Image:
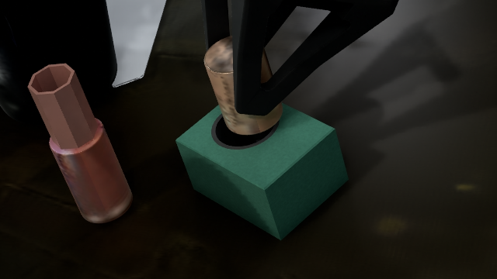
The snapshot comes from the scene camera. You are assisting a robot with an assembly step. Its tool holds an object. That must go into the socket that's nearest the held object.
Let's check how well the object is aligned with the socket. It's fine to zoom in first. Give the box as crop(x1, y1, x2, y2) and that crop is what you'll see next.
crop(190, 40, 360, 210)
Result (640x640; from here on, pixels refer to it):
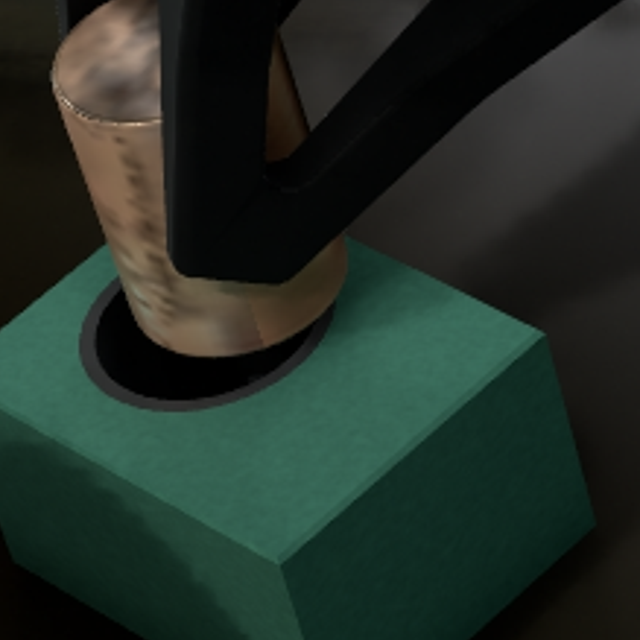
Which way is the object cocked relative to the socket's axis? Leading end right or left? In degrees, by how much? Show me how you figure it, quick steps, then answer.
Leading end at (241, 283)
10 mm back along its center line: (219, 219)
If it were straight, that would be at (220, 219)
The difference has a component of 1.1 px left
At about 8.72 px/mm, that's 1.1 / 8.72 = 0.1 mm
Its top leans asin(0.1 / 10) = 1° that way, so its leading end points right
So: 1 deg right
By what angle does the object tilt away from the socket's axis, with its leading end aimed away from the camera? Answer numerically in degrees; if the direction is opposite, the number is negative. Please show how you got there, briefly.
If it were straight, the object would be seen about 51° from end-on
It's seen about 51° from end-on
Its top leans 51 - 51 = 0°
So: 0
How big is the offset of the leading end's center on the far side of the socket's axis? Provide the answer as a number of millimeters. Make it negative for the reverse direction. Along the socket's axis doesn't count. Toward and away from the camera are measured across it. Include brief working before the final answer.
Leading end at (241, 283), socket at (206, 320)
Gap along the axis ≈ 2.4 mm
Pushed straight in, it lands at (246, 299)
Its miss has a component of 8.0 px away from the camera
Scale that way ≈ 5.49 px/mm
Offset = 8.0 / 5.49 = 1.5 mm
So: 1.5
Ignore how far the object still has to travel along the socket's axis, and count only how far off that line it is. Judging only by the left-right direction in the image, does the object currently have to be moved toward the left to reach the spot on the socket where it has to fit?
Yes
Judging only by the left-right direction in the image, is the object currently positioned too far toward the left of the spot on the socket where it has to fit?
No
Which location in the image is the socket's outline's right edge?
(317, 284)
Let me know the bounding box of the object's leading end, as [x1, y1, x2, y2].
[133, 209, 349, 360]
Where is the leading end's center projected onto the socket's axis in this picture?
(201, 304)
